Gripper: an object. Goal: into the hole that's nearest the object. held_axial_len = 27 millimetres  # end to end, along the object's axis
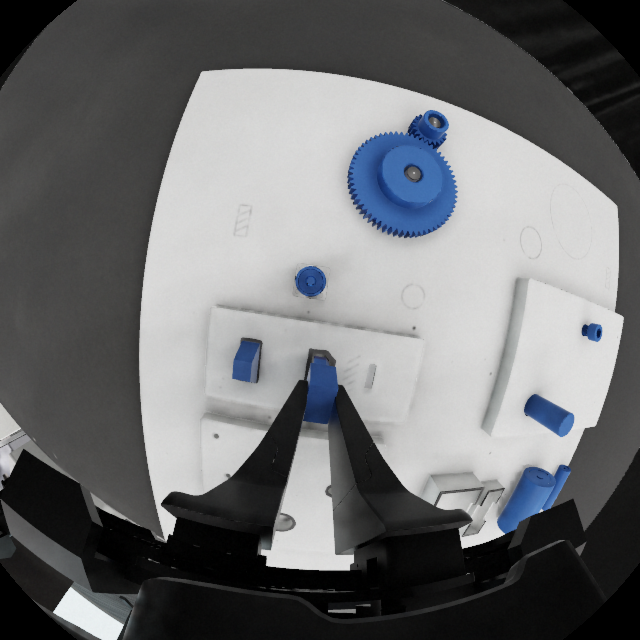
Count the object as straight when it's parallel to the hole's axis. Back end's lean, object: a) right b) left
b
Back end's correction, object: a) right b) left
a
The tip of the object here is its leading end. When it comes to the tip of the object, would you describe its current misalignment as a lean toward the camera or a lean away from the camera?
Toward
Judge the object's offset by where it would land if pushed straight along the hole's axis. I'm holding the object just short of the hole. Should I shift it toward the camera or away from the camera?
I should shift it away from the camera.
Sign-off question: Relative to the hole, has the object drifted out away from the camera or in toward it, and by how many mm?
In toward the camera, 1.6 mm
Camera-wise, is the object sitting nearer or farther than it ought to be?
nearer
